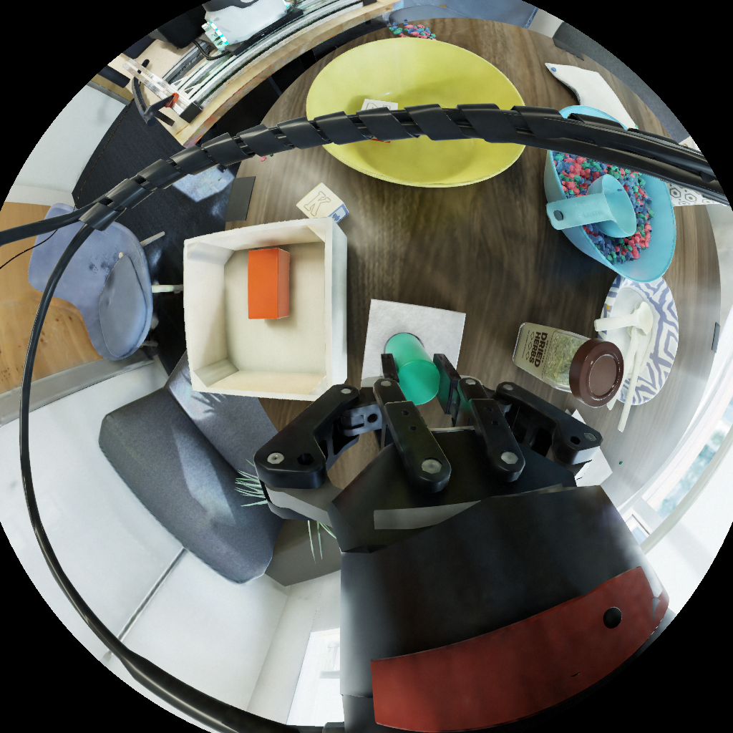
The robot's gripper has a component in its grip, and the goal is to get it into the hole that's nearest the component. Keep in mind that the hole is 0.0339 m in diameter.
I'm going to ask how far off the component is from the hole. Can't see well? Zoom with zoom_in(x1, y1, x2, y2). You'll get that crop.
zoom_in(360, 290, 470, 400)
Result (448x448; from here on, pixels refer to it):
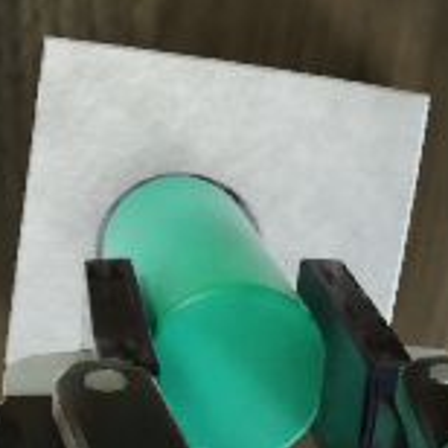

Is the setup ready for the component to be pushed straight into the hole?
Not yet. Swing the component's tail end 5 deg left and 7 deg up in the image, pivoting on its leading end. Move the component 2.8 mm down in the image. Then push it straight in.
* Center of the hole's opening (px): [180, 260]
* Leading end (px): [177, 248]
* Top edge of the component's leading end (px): [180, 174]
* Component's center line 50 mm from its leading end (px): [217, 351]
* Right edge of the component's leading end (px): [251, 248]
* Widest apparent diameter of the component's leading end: 148 px
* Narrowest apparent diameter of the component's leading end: 142 px
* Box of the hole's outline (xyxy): [93, 172, 267, 345]
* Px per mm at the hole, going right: 5.2
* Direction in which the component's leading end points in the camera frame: [0.01, -0.36, 0.93]
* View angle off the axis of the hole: 11 deg
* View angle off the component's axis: 19 deg

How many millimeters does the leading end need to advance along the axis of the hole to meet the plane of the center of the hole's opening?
Can't tell exactly when looking along the axis: about 0 to 18 mm. A look from the side would settle it.
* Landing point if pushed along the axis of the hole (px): [176, 246]
